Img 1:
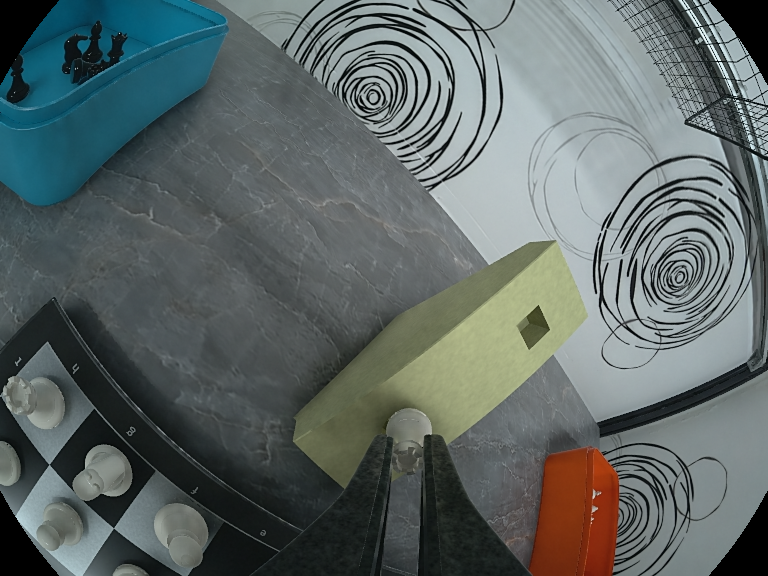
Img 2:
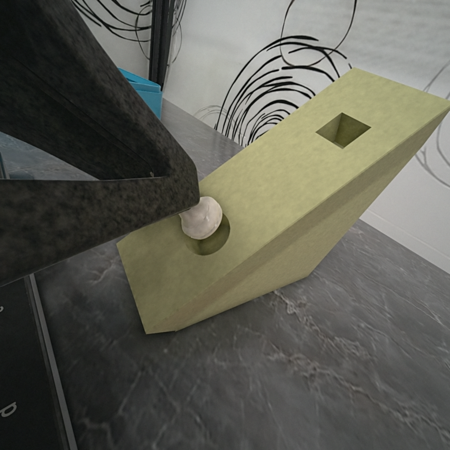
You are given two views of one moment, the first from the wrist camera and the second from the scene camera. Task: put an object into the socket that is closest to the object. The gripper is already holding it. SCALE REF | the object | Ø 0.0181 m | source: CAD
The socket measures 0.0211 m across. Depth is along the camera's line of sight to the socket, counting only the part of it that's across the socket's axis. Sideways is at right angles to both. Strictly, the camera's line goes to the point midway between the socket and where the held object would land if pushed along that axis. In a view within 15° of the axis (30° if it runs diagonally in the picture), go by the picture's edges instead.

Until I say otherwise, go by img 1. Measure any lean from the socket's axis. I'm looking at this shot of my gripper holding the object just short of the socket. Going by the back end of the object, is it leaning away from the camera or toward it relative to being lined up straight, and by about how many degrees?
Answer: Toward the camera, 11°
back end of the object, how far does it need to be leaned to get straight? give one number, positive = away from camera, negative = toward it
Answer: +11°
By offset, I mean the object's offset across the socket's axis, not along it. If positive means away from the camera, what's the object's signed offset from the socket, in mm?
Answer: -3.2 mm
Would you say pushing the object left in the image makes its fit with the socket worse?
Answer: No
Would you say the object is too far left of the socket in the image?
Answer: No
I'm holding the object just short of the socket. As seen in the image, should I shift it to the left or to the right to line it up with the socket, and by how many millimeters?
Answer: To the left, 1.8 mm
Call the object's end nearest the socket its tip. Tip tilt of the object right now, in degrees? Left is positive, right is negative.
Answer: -12°
